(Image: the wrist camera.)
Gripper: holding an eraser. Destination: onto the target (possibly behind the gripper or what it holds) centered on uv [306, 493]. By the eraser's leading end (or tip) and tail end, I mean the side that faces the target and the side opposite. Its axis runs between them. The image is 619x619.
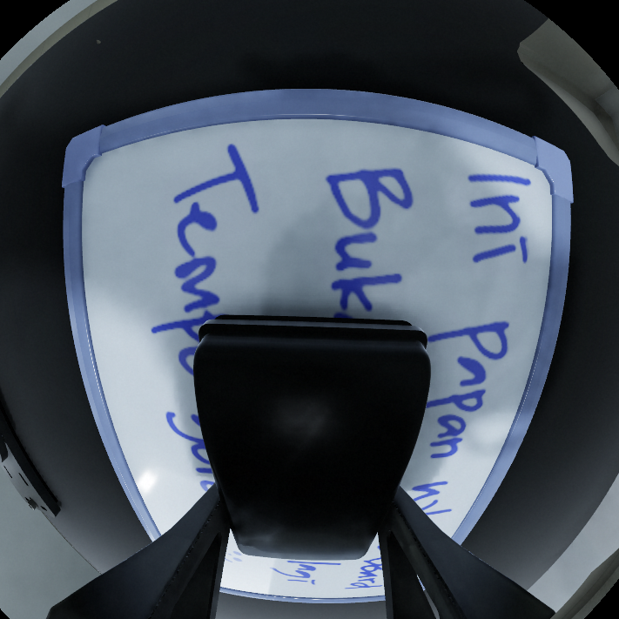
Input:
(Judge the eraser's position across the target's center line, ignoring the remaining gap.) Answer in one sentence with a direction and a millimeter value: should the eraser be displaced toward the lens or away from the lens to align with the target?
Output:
It should be displaced 24.3 mm away from the lens.

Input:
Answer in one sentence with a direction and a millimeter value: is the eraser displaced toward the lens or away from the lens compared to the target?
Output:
It is displaced 24.3 mm toward the lens.

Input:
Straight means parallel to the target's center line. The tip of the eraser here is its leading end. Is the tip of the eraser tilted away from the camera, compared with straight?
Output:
No
